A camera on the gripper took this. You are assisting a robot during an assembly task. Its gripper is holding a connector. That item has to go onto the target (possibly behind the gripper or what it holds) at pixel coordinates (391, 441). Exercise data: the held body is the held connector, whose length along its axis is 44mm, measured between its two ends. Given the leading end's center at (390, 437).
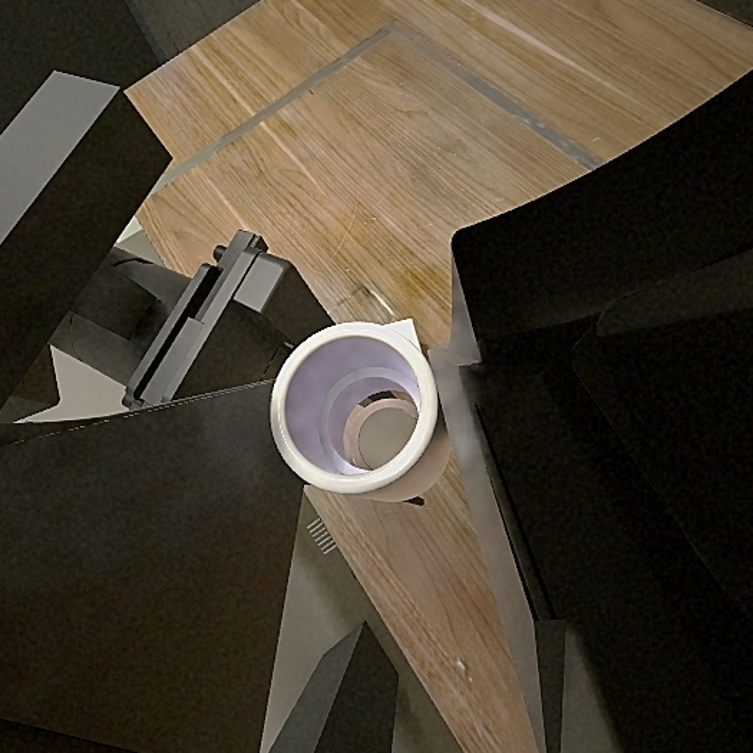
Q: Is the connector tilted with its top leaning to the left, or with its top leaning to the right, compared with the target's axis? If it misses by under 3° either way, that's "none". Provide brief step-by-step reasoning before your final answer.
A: Leading end at (390, 437)
30 mm back along its center line: (365, 415)
If it were straight, that would be at (381, 423)
The difference has a component of 16.5 px to the left
At about 4.57 px/mm, that's 16.5 / 4.57 = 3.6 mm
Its top leans asin(3.6 / 30) = 7° that way, so its leading end points to the right
Final answer: Left
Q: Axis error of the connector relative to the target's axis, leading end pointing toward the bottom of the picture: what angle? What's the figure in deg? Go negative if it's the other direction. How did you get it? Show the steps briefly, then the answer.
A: Leading end at (390, 437)
30 mm back along its center line: (365, 415)
If it were straight, that would be at (381, 423)
The difference has a component of 8.7 px toward the top of the picture
At about 4.63 px/mm, that's 8.7 / 4.63 = 1.9 mm
Its top leans asin(1.9 / 30) = 4° that way, so its leading end points toward the bottom of the picture
Final answer: +4
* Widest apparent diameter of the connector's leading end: 121 px
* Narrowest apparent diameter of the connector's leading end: 118 px
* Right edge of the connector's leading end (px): (451, 435)
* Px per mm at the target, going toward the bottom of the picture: 3.3
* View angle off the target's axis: 6°
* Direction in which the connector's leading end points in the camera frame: [0.30, 0.39, 0.87]
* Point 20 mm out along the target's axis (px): (387, 433)
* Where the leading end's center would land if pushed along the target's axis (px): (392, 441)
